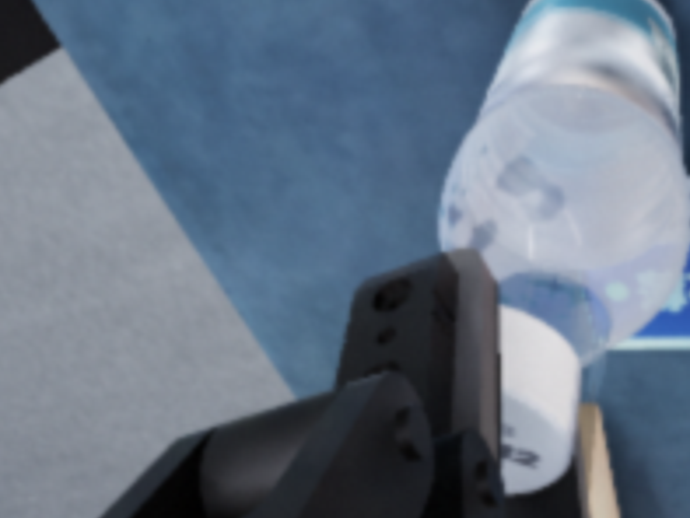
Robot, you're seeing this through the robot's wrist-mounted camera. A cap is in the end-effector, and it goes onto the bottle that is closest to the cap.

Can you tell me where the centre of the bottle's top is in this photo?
[536, 370]
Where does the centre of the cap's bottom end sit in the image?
[493, 359]
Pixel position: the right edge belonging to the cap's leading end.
[580, 380]
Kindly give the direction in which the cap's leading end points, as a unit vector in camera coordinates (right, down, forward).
[0.21, -0.57, 0.79]
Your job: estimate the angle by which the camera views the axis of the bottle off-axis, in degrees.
46 degrees
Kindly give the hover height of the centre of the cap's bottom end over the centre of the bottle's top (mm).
7.3 mm
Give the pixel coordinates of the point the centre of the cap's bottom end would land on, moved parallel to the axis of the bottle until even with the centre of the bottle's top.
[500, 329]
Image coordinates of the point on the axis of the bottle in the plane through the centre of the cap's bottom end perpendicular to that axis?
[530, 401]
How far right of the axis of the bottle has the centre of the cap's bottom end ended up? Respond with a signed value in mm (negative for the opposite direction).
-7.8
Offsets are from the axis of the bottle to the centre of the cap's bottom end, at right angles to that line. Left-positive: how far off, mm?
7.8 mm
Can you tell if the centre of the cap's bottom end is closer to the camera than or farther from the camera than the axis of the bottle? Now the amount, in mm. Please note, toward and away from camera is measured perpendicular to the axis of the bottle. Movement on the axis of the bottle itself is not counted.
Closer, 7.7 mm
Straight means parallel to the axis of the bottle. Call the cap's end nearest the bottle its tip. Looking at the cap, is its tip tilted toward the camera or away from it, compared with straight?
toward
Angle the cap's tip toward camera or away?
away
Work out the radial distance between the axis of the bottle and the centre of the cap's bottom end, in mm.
10.9 mm
